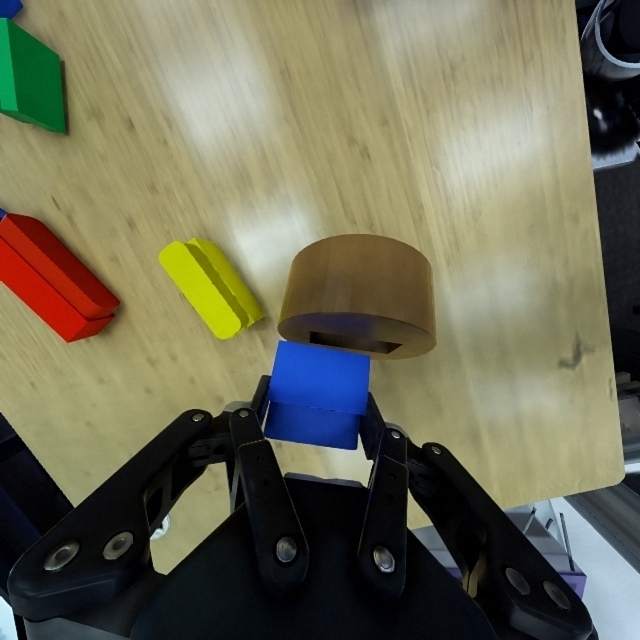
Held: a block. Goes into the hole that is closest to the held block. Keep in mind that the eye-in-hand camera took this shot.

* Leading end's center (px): x=322, y=352
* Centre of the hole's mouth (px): x=351, y=343
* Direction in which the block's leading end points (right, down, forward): [0.15, -0.93, 0.35]
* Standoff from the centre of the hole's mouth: 8.9 mm
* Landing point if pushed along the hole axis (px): x=324, y=340

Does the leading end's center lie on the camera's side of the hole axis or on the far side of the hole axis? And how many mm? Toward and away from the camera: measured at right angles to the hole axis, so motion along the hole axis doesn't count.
Can't tell exactly from this view: somewhere between 7.0 mm to the camera's side and 4.0 mm to the far side. I'd look again from closer, or from another side.

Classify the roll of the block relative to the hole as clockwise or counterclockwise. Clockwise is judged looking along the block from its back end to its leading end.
Clockwise

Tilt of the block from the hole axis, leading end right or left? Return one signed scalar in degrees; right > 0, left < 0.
+1

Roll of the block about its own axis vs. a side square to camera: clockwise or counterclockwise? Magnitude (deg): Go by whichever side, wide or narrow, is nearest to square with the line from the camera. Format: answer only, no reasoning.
Clockwise, 6°
